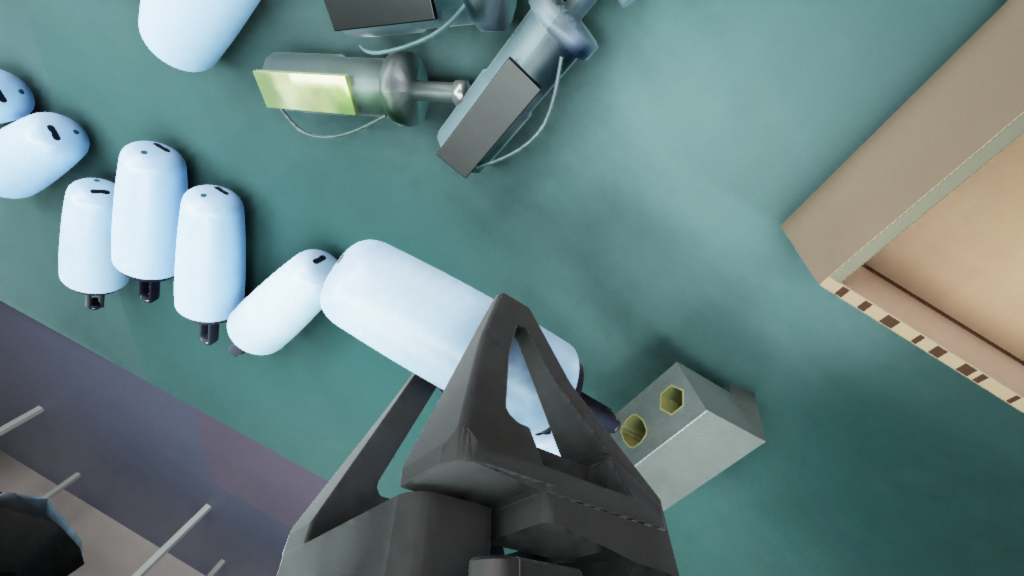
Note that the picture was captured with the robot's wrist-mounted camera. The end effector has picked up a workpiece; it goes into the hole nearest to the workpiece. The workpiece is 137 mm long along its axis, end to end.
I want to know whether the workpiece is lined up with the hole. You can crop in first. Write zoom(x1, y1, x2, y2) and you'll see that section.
zoom(570, 400, 670, 500)
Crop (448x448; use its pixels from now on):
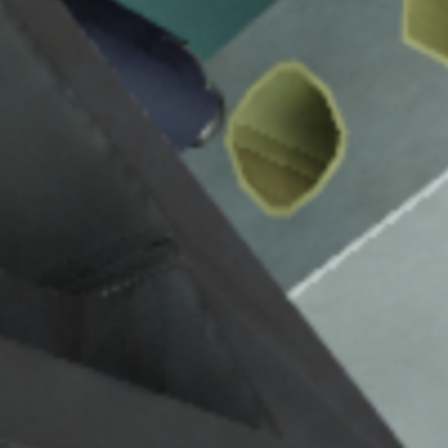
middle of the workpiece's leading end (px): (212, 123)
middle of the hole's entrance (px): (284, 137)
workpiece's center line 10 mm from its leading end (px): (144, 84)
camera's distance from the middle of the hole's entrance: 21.2 cm
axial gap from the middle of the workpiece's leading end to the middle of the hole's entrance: 12 mm
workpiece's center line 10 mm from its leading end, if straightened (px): (141, 91)
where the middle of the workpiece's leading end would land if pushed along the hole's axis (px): (291, 158)

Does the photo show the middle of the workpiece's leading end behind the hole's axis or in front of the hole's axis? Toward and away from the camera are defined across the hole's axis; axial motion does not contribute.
in front
